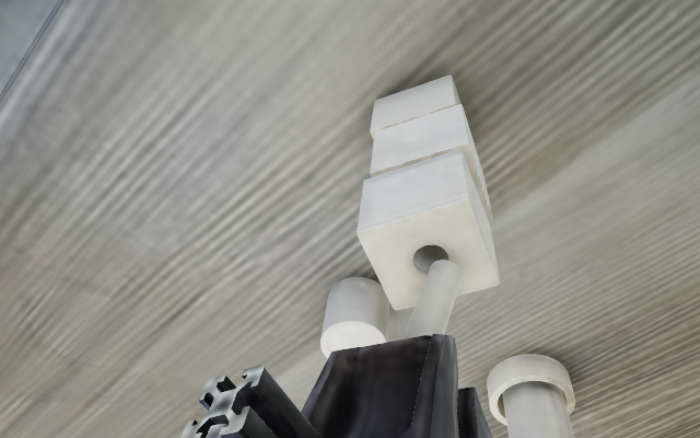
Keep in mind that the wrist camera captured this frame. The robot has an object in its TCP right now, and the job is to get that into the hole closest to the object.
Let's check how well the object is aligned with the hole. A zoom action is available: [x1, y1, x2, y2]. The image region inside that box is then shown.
[380, 220, 510, 350]
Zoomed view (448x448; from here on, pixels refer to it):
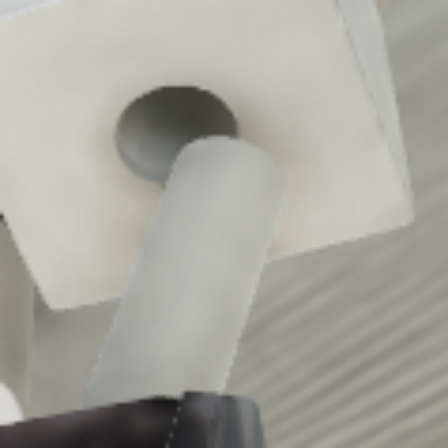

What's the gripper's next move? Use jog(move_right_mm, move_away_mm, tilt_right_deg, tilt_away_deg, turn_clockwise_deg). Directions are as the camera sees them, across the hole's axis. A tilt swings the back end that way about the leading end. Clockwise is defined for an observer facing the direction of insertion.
jog(-4.0, -2.2, 17, -6, 0)
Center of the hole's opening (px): (176, 137)
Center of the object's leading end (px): (231, 175)
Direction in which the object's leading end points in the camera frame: [0.36, -0.63, 0.68]
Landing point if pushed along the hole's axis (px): (230, 157)
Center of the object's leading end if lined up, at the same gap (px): (177, 154)
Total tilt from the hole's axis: 18 degrees
